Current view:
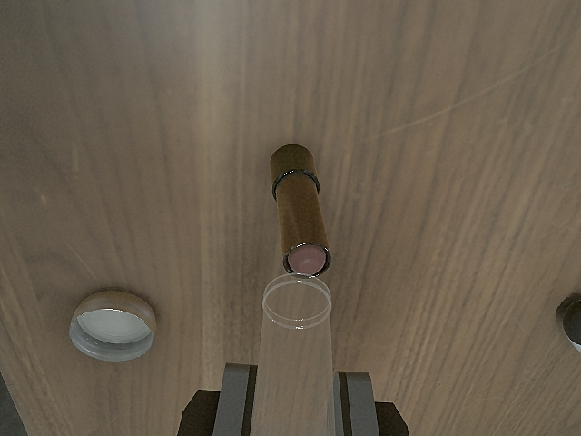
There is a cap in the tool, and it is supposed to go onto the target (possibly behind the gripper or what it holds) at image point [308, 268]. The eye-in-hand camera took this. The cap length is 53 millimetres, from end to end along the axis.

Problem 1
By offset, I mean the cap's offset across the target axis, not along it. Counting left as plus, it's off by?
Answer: 4.3 mm

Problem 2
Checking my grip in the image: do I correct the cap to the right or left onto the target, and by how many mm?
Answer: Right, 4.3 mm

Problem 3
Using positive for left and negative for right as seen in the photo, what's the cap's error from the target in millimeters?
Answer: +4.3 mm

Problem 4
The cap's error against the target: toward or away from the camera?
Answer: Toward

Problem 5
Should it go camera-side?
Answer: No.

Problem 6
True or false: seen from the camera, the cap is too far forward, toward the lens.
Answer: True

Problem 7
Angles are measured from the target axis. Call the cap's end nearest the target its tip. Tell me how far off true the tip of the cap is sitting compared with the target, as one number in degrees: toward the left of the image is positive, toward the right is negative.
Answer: -6°

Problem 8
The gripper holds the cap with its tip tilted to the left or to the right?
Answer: The tip is tilted to the right.
